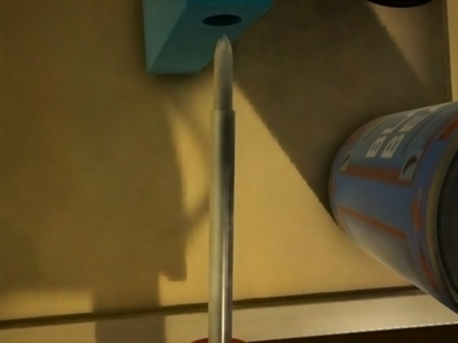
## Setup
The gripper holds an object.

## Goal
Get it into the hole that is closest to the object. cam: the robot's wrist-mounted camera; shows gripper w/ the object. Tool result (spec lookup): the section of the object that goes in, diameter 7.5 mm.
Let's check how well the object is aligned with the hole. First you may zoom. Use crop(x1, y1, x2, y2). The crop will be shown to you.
crop(110, 0, 290, 180)
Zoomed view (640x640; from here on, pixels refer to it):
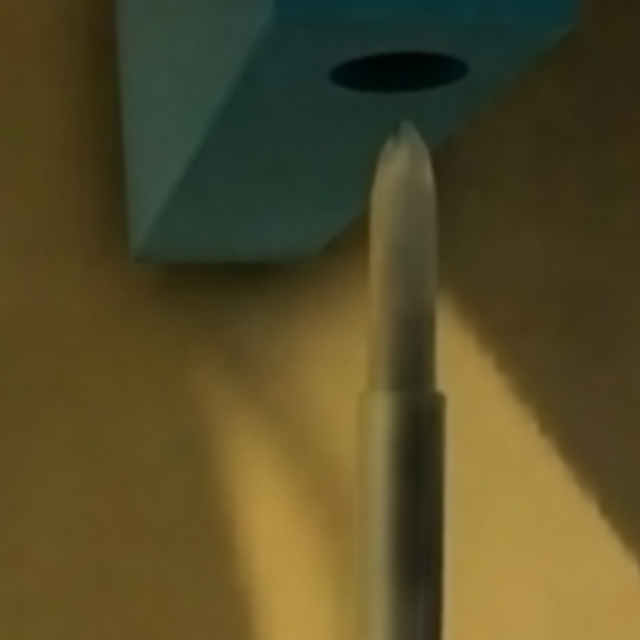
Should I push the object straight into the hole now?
Not yet. Swing the object's back end 4° right and 4° to the near side, pivoting on its leading end. Move the object 4.5 mm to the far side. Then push it straight in.
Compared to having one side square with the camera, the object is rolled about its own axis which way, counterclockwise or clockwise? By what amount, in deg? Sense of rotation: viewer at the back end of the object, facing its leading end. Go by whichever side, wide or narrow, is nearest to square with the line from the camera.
clockwise, 16°
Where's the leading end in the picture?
(404, 121)
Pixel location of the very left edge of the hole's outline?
(328, 77)
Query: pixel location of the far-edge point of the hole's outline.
(400, 92)
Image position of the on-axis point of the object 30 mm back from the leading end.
(400, 488)
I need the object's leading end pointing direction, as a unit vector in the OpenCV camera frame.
[0.01, -0.99, -0.11]
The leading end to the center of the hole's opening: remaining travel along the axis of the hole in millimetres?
5.2 mm
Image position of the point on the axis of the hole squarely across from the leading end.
(402, 135)
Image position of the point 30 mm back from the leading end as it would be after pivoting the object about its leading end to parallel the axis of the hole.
(424, 487)
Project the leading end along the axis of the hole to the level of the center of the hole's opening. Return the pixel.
(401, 57)
